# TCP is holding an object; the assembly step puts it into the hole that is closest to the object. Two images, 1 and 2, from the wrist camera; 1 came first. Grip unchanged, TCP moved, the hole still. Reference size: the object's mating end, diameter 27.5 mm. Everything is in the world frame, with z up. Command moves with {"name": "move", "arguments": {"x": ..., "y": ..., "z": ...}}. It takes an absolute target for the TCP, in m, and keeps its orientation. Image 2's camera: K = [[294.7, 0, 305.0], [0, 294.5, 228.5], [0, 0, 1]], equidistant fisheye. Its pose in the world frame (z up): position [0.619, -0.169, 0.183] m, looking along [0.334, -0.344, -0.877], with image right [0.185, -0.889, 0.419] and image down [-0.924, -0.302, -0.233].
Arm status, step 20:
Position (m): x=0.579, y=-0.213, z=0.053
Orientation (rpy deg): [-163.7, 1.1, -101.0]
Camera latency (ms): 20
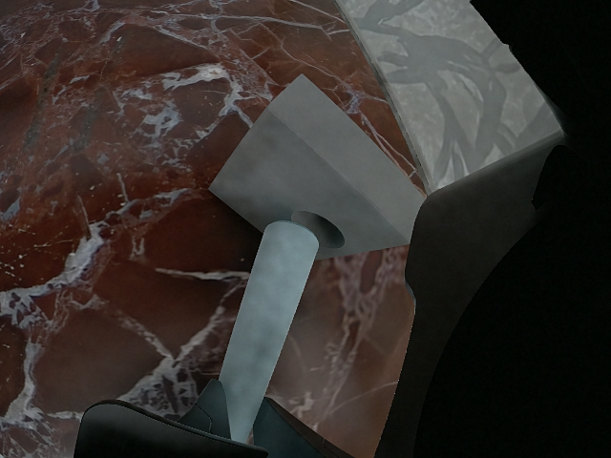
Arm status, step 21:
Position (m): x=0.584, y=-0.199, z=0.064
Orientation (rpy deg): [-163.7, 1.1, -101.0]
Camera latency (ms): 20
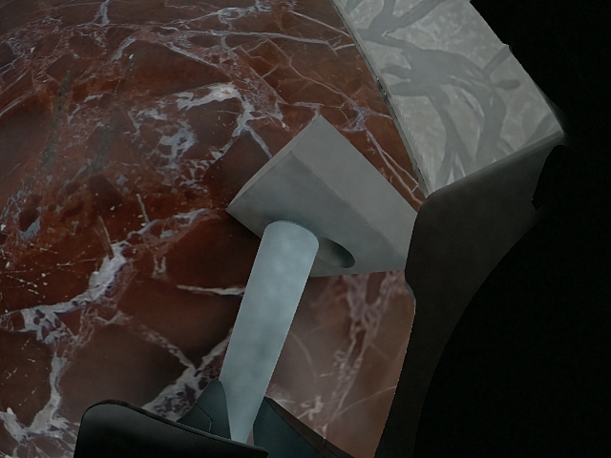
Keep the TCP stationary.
{"name": "move", "arguments": {"x": 0.584, "y": -0.199, "z": 0.064}}
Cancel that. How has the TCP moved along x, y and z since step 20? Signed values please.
x=0.005, y=0.014, z=0.011
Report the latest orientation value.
[-163.7, 1.1, -101.0]
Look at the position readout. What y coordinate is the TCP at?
-0.199
